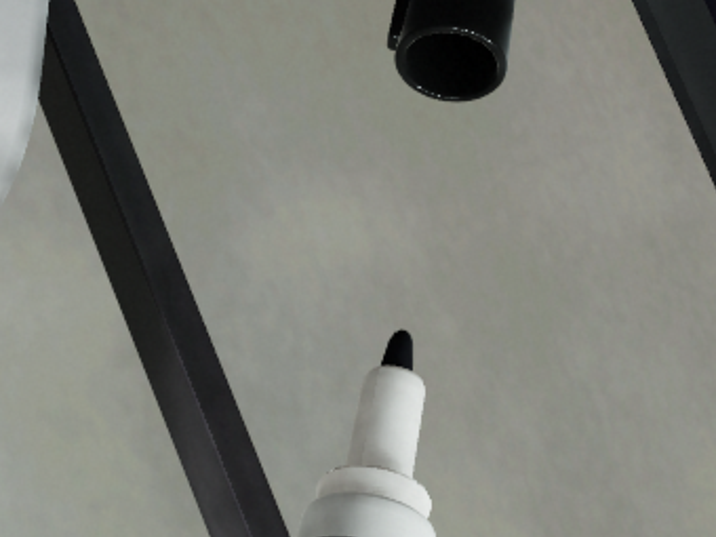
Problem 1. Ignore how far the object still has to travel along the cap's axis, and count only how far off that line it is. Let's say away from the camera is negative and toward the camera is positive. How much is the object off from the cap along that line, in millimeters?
-8.4 mm

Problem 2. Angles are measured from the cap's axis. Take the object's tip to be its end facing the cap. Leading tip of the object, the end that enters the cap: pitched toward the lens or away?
Away

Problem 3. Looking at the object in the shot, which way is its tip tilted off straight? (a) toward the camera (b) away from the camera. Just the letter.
b

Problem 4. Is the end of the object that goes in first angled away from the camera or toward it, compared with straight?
away
